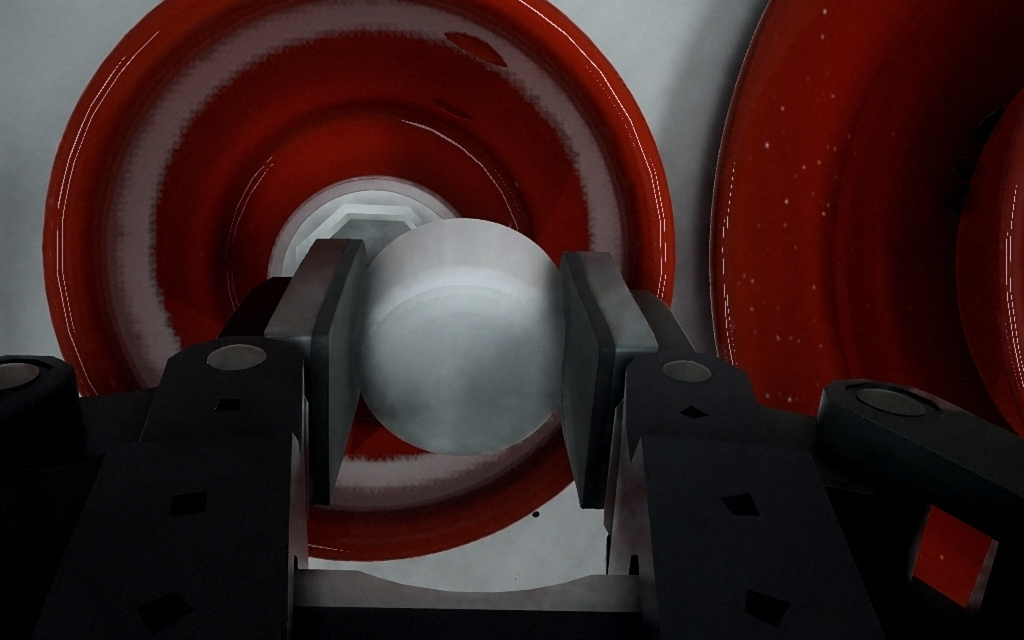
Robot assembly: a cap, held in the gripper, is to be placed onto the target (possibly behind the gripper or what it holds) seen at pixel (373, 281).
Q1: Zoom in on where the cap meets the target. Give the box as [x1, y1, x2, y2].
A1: [140, 20, 640, 520]
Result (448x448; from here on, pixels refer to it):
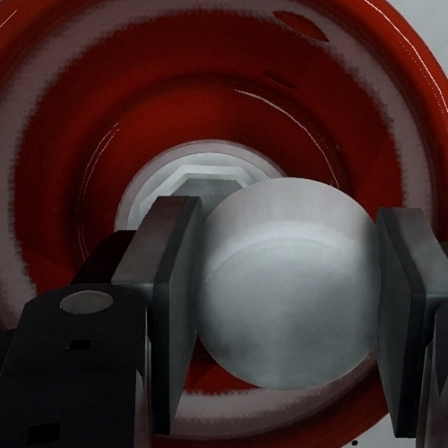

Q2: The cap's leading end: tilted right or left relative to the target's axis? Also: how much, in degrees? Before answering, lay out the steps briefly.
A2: Leading end at [289, 267]
10 mm back along its center line: [289, 297]
If it were straight, that would be at [295, 270]
The difference has a component of 5.5 px left
At about 6.44 px/mm, that's 5.5 / 6.44 = 0.9 mm
Its back end leans asin(0.9 / 10) = 5° that way, so its leading end points right
Final answer: 5 degrees right

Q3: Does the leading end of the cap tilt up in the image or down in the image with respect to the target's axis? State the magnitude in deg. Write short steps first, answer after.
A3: Leading end at [289, 267]
10 mm back along its center line: [289, 297]
If it were straight, that would be at [295, 270]
The difference has a component of 28.0 px down in the image
At about 6.44 px/mm, that's 28.0 / 6.44 = 4.3 mm
Its back end leans asin(4.3 / 10) = 25° that way, so its leading end points up in the image
Final answer: 25 degrees up

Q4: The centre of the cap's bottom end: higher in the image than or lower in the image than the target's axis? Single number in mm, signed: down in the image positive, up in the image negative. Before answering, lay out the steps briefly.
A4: Leading end at [289, 267], target at [209, 234]
Gap along the axis ≈ 9.9 mm
Pushed straight on, it lands at [284, 265]
Its miss has a component of 31.1 px down in the image
Scale that way ≈ 5.59 px/mm
Offset = 31.1 / 5.59 = 5.6 mm
Final answer: 5.6

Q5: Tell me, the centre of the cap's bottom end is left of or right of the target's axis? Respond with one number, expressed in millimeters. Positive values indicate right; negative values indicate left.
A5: 13.4

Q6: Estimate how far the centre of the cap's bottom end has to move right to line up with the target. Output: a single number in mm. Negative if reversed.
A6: -13.4

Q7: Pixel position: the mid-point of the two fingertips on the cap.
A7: [290, 252]

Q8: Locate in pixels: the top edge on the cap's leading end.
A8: [289, 177]

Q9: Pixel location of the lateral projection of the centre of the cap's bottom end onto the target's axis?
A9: [208, 234]
